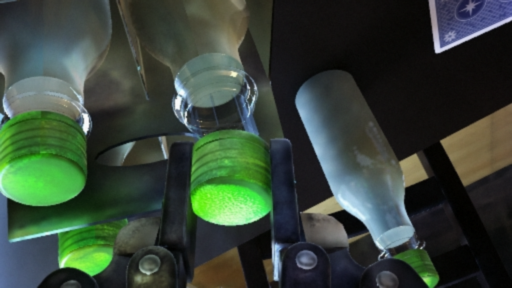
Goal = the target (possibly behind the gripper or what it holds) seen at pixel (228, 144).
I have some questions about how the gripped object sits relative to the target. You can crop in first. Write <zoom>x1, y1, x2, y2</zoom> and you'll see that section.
<zoom>180, 90, 320, 230</zoom>
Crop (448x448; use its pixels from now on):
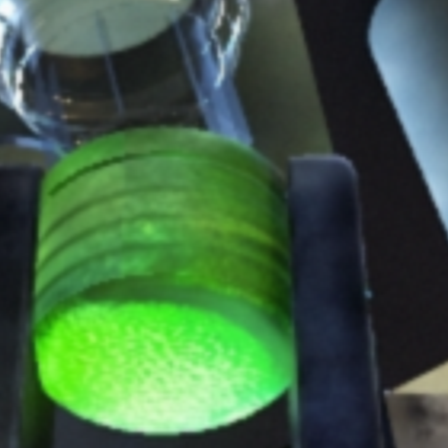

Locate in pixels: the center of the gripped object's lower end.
(165, 214)

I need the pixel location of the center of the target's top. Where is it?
(153, 174)

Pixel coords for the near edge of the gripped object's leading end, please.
(141, 125)

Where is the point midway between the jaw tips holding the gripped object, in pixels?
(167, 221)

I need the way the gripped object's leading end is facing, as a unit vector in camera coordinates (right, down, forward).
[-0.03, -0.75, 0.66]

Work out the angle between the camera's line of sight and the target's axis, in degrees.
50

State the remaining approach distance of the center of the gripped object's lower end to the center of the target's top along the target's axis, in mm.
5 mm

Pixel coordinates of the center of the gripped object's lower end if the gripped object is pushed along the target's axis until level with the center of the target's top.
(154, 175)

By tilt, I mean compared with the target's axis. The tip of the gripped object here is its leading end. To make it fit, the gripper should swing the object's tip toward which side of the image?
Left

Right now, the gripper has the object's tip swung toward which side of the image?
Right

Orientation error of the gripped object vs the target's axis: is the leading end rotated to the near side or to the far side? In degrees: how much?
2° to the far side

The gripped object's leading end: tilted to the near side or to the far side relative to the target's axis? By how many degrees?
2° to the far side
